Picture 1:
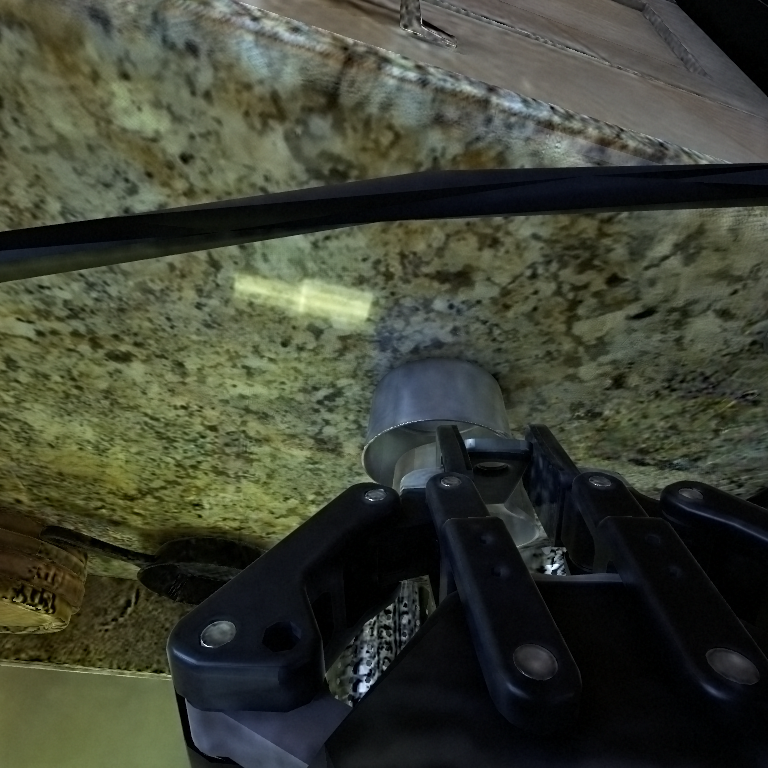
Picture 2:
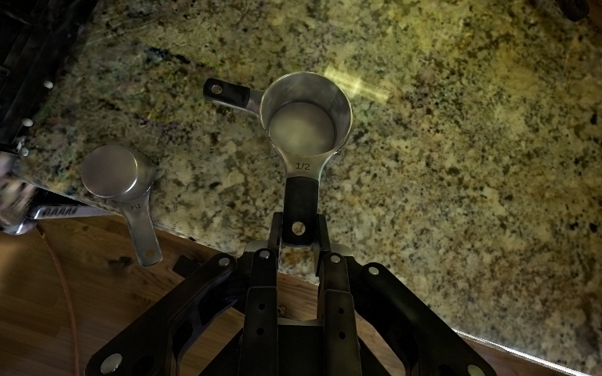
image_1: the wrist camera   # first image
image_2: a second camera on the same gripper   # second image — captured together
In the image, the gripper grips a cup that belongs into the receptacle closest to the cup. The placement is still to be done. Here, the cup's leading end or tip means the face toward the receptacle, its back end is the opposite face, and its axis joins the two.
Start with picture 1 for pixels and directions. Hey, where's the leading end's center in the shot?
[458, 466]

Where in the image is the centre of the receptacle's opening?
[438, 463]

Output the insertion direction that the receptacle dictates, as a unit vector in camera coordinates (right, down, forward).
[0.04, -0.78, 0.63]

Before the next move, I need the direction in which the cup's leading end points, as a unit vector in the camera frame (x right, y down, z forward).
[0.05, -0.84, 0.54]

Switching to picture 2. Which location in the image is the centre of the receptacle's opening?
[311, 116]

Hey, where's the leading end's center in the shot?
[302, 132]

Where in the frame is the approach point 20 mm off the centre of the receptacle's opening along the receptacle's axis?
[313, 107]

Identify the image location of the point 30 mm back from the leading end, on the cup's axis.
[306, 115]

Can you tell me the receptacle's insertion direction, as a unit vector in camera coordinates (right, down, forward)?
[-0.09, 0.08, 0.99]

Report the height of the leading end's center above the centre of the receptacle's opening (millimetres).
14 mm

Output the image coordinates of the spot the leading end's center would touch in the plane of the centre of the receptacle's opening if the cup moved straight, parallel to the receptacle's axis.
[300, 136]

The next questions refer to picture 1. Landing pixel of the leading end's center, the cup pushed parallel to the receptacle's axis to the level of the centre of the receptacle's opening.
[457, 443]

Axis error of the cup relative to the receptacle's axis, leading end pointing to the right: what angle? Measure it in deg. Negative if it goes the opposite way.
+1

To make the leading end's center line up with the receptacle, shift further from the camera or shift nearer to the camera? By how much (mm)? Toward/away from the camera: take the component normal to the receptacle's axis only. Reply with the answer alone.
further, 20 mm

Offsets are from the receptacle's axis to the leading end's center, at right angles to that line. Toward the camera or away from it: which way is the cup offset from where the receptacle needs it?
Toward

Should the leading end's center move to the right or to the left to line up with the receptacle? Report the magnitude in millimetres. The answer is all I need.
left, 11 mm

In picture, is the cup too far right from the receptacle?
Yes

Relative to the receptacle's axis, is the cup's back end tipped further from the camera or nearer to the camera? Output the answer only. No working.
further

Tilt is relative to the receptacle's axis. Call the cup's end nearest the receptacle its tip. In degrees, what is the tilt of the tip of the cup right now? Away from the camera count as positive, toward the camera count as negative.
-6°
